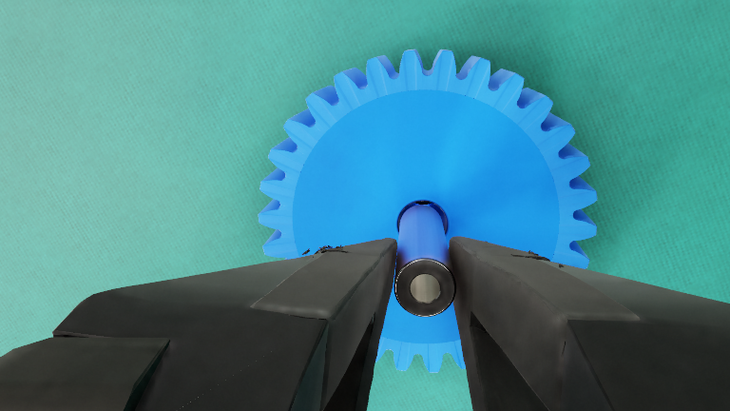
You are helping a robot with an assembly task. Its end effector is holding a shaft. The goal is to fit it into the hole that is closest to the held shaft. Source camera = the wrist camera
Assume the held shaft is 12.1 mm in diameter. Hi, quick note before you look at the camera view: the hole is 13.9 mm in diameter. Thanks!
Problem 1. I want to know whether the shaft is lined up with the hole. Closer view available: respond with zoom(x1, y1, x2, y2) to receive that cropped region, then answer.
zoom(350, 170, 510, 330)
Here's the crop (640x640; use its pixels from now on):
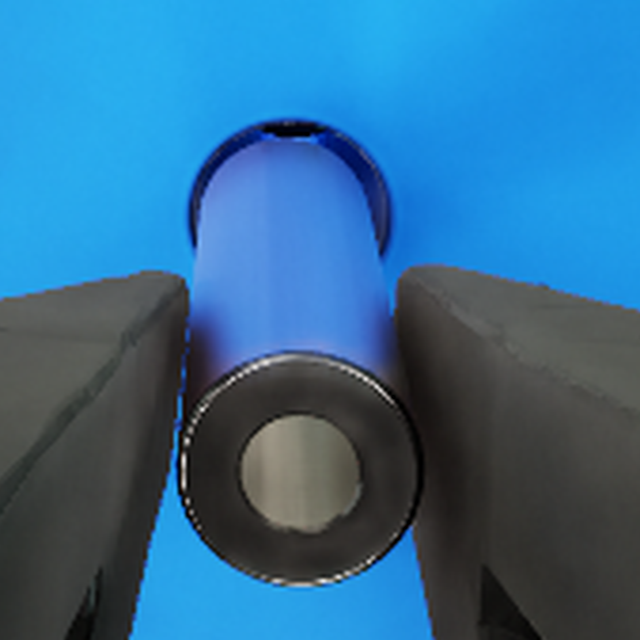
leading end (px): (284, 220)
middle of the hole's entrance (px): (289, 218)
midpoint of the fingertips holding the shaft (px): (293, 353)
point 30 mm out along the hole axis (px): (285, 372)
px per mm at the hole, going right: 13.9
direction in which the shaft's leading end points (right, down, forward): [0.08, -0.19, 0.98]
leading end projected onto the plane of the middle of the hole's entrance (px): (284, 212)
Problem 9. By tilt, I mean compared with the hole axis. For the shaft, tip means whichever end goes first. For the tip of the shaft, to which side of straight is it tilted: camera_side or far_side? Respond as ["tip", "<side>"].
["tip", "far_side"]
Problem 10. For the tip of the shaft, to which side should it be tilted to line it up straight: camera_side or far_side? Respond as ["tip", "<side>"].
["tip", "camera_side"]
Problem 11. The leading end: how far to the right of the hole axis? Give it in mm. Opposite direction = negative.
-0.4
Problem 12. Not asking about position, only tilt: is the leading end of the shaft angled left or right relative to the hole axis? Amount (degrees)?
left, 1°
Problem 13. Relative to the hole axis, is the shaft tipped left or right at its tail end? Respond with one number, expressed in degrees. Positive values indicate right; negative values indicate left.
1
